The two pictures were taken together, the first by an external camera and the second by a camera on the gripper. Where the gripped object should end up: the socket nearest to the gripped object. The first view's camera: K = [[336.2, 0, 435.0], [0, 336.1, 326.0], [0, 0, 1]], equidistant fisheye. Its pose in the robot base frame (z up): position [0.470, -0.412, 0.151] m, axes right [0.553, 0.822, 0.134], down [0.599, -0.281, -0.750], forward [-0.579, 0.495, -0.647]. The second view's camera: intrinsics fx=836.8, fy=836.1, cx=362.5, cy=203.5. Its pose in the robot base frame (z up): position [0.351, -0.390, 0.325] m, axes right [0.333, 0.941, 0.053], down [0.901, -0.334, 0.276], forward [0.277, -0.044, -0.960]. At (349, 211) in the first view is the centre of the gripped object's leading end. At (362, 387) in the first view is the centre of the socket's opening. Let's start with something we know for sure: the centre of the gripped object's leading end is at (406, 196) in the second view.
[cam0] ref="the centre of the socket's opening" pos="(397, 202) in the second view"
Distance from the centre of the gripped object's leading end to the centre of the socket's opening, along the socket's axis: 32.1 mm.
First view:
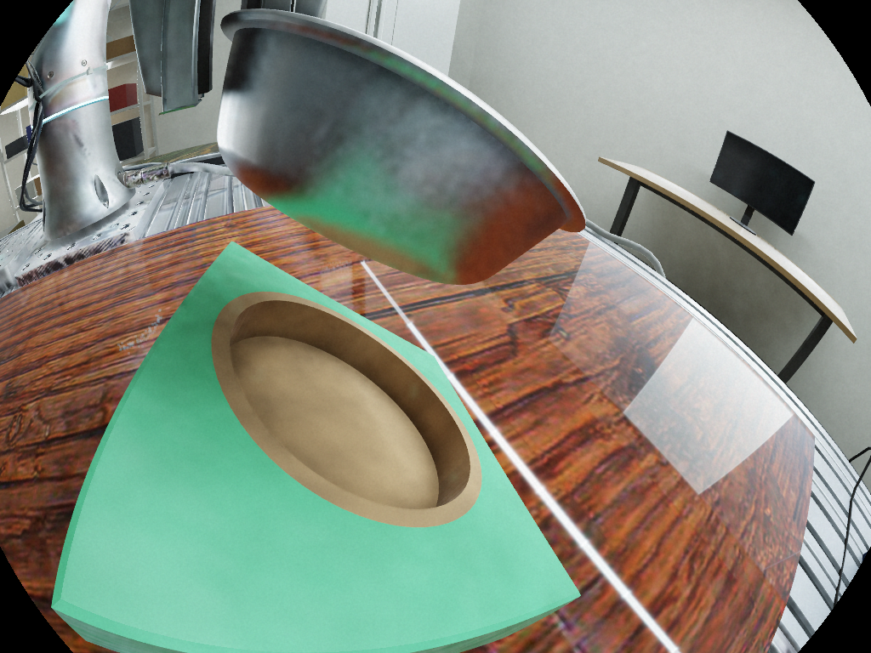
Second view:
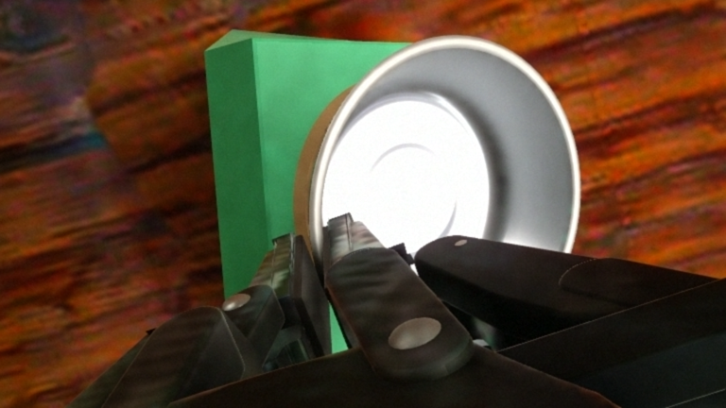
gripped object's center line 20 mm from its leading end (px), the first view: (402, 124)
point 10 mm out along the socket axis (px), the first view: (386, 357)
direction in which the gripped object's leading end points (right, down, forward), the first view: [-0.53, 0.77, 0.34]
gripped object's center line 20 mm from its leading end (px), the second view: (455, 205)
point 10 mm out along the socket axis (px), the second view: (420, 203)
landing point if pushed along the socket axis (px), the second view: (329, 196)
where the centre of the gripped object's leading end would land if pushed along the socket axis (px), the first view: (270, 334)
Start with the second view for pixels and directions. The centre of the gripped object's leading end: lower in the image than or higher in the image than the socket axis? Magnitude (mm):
higher, 1.6 mm
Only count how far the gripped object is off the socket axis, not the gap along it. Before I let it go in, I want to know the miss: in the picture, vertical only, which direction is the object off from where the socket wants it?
Up
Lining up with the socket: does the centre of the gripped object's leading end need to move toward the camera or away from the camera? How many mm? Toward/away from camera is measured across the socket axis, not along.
away, 25.4 mm
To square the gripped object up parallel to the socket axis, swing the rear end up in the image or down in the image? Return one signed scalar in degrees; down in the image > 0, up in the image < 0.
-6
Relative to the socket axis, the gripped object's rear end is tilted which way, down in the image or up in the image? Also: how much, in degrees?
down, 6°
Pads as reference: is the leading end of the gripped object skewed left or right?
left
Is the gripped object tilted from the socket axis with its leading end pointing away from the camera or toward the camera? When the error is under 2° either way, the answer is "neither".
away
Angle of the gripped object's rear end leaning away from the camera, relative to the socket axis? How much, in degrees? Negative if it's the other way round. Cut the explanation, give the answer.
-8
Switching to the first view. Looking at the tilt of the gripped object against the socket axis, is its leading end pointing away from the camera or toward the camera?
away
